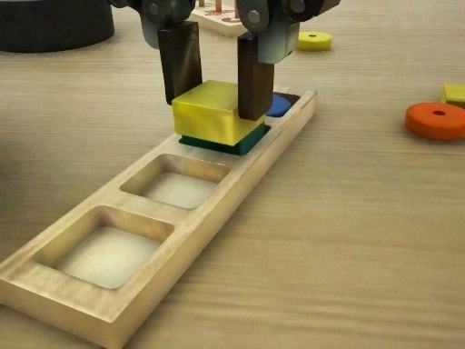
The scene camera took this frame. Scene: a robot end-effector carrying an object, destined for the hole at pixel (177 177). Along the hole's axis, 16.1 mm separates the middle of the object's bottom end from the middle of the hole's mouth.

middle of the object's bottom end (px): [221, 127]
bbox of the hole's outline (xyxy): [115, 151, 234, 210]
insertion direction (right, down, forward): [0.02, 0.86, 0.50]
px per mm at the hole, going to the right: 2.2
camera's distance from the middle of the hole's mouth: 21.6 cm
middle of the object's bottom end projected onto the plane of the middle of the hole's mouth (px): [222, 157]
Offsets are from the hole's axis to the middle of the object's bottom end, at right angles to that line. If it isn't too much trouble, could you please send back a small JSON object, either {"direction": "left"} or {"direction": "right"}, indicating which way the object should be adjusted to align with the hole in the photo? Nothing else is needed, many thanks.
{"direction": "left"}
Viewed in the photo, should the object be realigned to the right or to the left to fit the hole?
Left
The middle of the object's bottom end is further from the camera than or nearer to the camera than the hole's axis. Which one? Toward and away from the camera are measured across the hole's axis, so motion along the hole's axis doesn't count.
further
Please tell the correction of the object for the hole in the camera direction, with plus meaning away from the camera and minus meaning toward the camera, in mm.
-17.3 mm
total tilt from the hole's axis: 1 degree
